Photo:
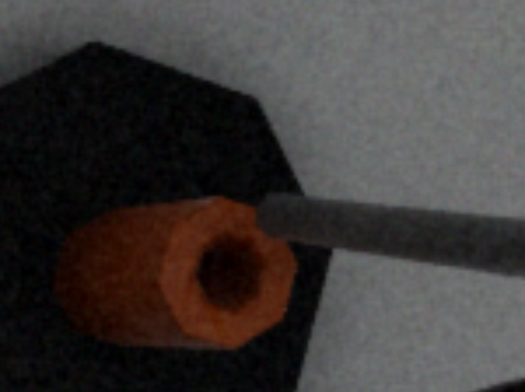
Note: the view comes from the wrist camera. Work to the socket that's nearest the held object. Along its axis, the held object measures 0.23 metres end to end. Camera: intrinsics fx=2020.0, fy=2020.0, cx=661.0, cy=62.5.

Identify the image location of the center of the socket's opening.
[229, 272]

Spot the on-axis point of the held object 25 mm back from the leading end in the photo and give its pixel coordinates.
[340, 224]

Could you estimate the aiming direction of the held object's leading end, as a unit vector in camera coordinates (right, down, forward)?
[-0.51, 0.02, 0.86]

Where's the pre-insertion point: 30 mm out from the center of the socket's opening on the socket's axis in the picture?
[325, 267]

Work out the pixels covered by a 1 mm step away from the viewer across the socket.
6.6

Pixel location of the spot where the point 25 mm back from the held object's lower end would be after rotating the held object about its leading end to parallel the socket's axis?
[357, 206]

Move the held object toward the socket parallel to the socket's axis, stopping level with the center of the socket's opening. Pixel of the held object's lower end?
[236, 218]

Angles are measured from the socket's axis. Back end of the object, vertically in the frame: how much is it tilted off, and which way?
4.7°, down

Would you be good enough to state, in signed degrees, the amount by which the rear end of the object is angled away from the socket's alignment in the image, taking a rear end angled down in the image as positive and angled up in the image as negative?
+4.7°

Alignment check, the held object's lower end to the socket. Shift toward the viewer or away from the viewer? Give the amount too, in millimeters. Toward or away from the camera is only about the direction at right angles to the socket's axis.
Toward, 1.5 mm

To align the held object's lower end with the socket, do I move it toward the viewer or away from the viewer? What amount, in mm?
Toward, 1.5 mm

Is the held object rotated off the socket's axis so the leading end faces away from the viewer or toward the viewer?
Away

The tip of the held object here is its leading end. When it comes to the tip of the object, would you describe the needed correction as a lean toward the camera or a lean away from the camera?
Toward

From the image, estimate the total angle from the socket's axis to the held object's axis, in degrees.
7.3°
